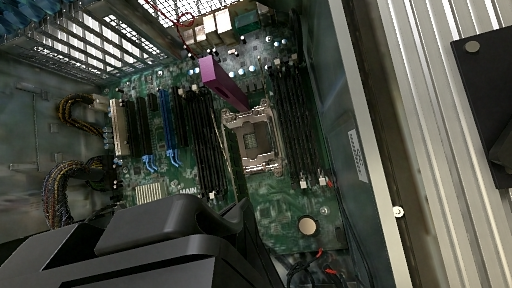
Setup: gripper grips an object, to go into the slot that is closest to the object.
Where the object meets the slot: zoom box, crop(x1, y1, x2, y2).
crop(160, 40, 320, 200)
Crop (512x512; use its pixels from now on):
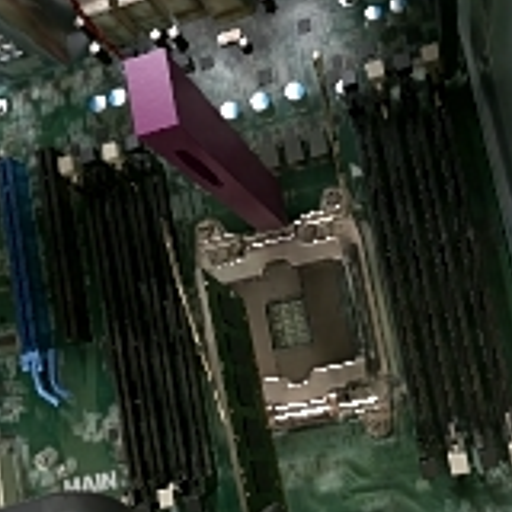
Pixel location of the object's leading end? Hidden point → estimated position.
(222, 285)
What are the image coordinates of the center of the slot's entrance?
(201, 170)
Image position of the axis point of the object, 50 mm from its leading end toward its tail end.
(258, 467)
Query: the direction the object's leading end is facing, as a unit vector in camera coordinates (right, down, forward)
[-0.22, -0.94, 0.27]
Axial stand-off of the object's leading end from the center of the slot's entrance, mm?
35.7 mm
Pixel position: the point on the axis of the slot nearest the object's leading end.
(223, 289)
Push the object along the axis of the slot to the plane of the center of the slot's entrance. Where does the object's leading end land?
(199, 161)
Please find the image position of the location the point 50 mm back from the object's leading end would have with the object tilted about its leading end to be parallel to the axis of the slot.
(254, 467)
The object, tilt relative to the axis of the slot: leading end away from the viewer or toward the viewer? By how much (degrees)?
Away, 10 degrees
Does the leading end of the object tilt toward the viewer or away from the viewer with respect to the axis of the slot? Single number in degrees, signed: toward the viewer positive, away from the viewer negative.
-10
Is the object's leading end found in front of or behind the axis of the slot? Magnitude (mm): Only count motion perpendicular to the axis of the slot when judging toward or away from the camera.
Unclear from this view: somewhere between 8.0 mm in front and 3.0 mm behind. I'd look again from closer, or from another side.
